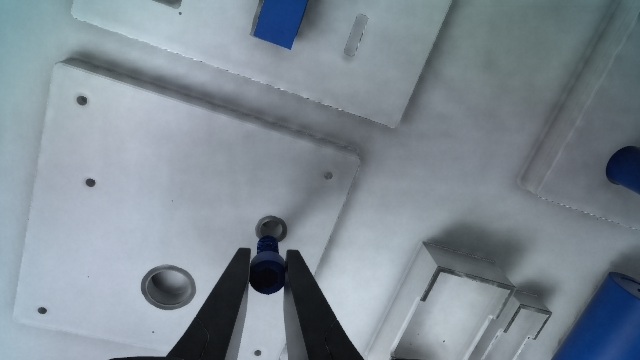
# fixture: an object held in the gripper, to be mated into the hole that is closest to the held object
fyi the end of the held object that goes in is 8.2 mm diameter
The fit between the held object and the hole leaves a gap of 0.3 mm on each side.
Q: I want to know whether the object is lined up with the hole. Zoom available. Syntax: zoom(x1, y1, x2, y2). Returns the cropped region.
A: zoom(220, 190, 330, 300)
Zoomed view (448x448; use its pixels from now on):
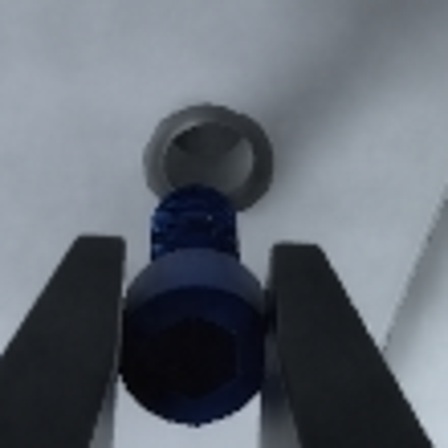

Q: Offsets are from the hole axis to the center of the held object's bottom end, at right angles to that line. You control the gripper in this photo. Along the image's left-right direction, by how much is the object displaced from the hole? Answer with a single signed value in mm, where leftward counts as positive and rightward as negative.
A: +2 mm

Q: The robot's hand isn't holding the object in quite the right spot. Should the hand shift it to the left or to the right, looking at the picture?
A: It should shift it to the right.

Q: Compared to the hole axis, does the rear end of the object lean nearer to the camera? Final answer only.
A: yes

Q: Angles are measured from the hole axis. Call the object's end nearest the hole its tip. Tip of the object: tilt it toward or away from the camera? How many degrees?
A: Toward, 8°

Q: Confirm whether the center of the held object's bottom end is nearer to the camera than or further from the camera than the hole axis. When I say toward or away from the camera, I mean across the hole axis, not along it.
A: further

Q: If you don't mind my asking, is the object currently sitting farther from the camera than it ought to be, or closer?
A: farther
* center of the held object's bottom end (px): (194,221)
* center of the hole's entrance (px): (208,163)
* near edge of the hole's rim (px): (207,122)
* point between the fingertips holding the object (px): (182,279)
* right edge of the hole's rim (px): (254,161)
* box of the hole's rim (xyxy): [164, 123, 253, 202]
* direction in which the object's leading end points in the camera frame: [-0.11, -0.25, 0.96]
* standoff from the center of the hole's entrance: 4 mm
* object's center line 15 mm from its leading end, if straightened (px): (195,306)
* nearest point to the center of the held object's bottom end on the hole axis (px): (209,182)
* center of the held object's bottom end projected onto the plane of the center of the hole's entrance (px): (193,202)
